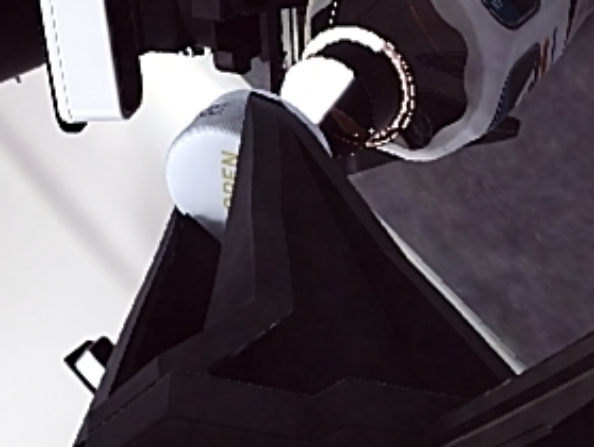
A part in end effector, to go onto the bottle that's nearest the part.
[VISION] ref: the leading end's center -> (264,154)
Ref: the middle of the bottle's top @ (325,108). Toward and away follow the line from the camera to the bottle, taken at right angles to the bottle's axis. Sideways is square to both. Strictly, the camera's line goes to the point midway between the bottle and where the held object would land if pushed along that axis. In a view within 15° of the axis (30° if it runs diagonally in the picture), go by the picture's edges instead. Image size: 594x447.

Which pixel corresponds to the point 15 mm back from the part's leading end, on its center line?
(230,195)
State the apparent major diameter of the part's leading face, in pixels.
148 px
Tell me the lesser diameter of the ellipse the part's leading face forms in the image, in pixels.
110 px
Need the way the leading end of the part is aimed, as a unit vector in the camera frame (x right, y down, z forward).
[0.42, -0.50, 0.76]
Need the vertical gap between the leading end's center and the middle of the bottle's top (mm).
25 mm
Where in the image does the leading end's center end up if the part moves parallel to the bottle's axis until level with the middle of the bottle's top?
(326,109)
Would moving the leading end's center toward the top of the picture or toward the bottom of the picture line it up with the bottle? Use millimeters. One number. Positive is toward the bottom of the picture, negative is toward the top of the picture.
0
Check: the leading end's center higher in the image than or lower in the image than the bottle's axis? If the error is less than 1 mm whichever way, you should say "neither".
neither
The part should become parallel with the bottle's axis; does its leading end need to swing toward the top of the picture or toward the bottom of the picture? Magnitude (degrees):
Down, 10 degrees
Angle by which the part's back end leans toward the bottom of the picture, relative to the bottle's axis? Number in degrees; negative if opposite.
10
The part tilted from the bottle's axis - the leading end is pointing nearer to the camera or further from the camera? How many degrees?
Further, 2 degrees
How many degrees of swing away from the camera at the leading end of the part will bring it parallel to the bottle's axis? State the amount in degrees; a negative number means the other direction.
-2
